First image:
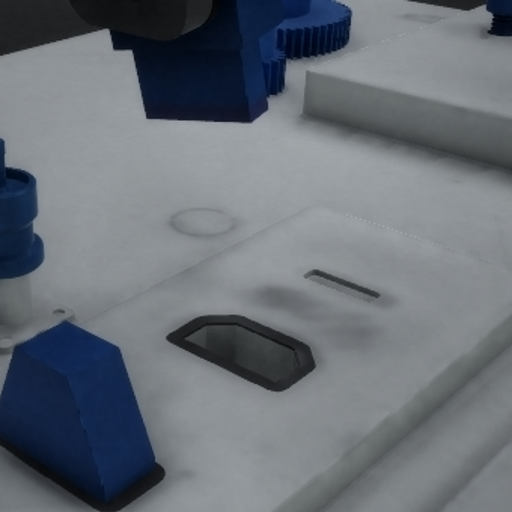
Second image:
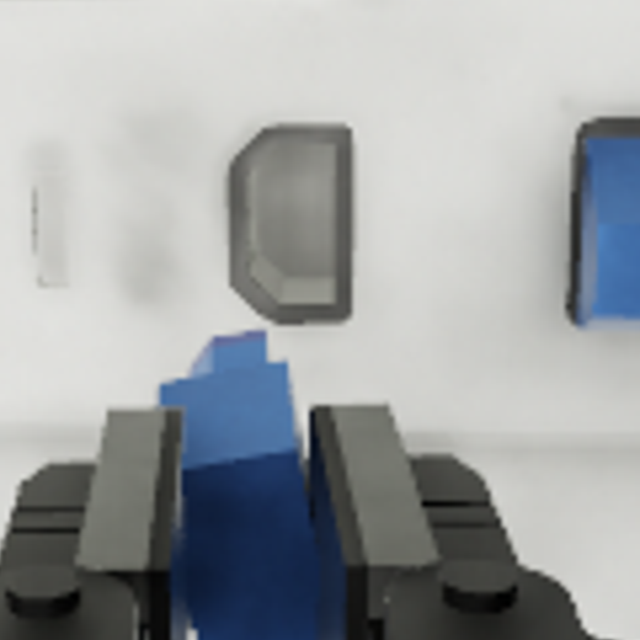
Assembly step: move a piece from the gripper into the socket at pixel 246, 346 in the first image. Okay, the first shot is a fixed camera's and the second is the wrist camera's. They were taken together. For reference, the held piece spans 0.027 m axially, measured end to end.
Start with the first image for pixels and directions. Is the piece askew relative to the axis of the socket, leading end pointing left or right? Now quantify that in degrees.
11° right
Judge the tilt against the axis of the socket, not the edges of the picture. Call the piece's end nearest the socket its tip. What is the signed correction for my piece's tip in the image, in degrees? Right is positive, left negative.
-11°
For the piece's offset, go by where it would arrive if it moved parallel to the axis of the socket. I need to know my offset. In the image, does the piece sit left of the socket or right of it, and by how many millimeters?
Left of it, 7.1 mm
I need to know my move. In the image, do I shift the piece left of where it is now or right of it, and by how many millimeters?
Right of it, 7.1 mm
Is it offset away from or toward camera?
Away
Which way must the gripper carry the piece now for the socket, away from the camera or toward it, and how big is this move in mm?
Toward the camera, 7.9 mm.
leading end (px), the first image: [210, 111]
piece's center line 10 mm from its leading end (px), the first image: [199, 44]
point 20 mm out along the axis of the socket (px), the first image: [253, 231]
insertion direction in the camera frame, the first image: [0.00, 0.86, 0.51]
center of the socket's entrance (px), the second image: [290, 226]
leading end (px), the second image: [241, 415]
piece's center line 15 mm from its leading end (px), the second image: [245, 493]
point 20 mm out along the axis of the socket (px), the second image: [274, 271]
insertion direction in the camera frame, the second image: [0.16, -0.35, 0.92]
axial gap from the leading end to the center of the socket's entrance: 35.2 mm
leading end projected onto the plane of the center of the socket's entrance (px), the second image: [274, 315]
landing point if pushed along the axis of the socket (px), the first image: [203, 319]
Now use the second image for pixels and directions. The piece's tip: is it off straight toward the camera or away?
Toward, by 6°.
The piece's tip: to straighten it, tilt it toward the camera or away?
Away, by 6°.
